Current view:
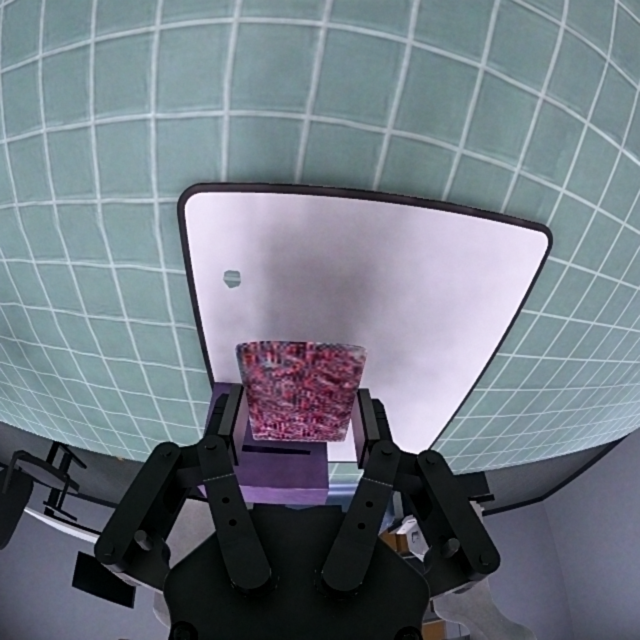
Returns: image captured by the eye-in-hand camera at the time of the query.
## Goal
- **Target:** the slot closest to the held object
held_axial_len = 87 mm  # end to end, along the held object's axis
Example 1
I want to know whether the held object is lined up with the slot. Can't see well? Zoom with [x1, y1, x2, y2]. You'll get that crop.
[150, 270, 450, 570]
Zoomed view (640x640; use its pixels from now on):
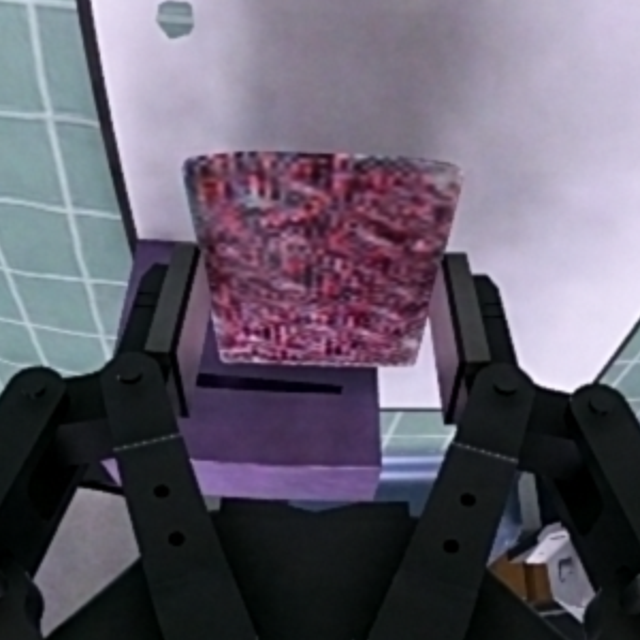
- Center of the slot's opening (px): (247, 383)
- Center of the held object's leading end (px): (318, 364)
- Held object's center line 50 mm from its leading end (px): (320, 266)
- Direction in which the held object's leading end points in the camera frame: [-0.06, 0.76, 0.65]
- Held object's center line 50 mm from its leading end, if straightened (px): (322, 266)
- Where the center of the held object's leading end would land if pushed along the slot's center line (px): (317, 392)

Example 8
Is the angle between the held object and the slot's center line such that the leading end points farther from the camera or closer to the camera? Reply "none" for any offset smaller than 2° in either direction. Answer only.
none

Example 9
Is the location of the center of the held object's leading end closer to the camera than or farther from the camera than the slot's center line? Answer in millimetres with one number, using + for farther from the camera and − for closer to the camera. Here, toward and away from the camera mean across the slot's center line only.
-4
